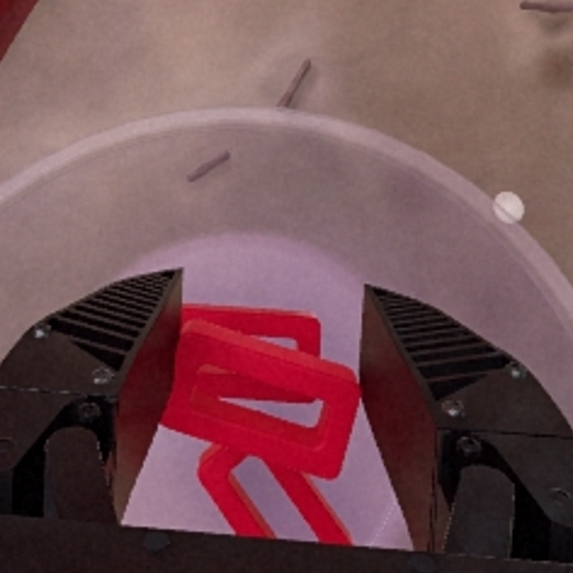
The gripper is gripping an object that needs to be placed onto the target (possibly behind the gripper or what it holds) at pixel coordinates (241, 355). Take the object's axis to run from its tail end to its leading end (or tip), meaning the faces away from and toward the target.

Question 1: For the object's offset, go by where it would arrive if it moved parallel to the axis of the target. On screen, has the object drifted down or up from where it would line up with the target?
Down

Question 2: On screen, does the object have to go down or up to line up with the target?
Up

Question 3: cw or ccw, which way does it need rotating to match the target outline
ccw

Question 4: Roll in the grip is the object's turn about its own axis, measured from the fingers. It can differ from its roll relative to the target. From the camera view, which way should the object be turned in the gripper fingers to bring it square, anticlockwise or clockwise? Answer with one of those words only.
anticlockwise

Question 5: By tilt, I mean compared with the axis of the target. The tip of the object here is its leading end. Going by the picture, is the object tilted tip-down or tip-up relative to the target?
tip-up

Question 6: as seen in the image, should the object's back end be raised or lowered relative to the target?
it should be raised.

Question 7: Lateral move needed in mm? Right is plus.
-4.4 mm

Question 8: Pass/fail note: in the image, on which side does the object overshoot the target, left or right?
Right
